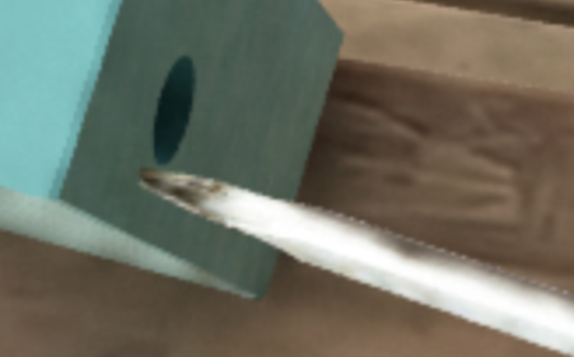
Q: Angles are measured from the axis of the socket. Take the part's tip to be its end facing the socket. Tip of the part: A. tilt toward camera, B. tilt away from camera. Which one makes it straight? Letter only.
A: A

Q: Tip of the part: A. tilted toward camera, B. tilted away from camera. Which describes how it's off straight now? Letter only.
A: B

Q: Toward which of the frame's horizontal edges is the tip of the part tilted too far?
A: Toward the top edge

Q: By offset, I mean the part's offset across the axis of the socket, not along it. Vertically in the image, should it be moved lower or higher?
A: Higher

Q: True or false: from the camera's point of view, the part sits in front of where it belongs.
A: True
